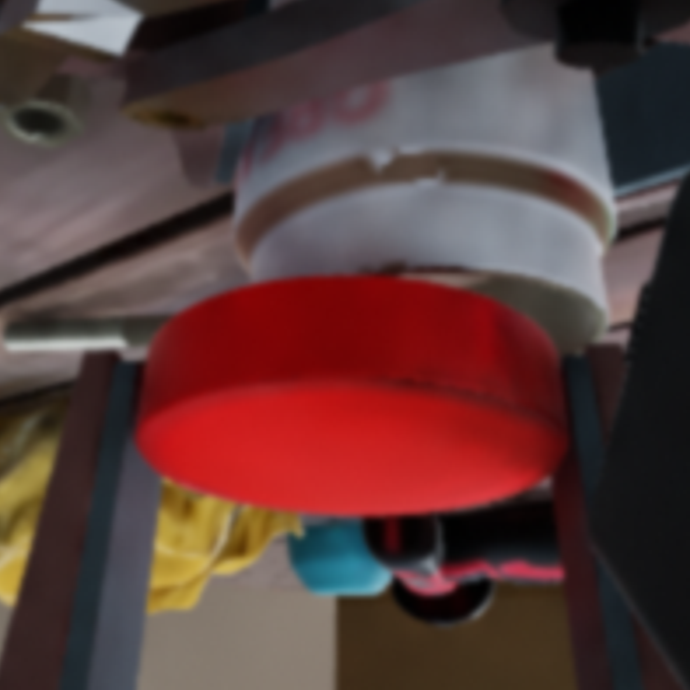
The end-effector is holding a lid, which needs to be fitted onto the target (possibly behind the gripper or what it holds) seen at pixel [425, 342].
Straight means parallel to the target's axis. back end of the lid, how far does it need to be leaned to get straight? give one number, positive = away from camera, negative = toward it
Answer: +6°

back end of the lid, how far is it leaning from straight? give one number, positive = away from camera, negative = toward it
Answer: -6°

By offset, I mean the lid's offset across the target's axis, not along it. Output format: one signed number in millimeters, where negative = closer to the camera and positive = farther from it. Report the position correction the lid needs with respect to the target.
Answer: 3

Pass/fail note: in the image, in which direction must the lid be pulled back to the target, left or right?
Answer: Right

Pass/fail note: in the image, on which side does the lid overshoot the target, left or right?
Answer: Left
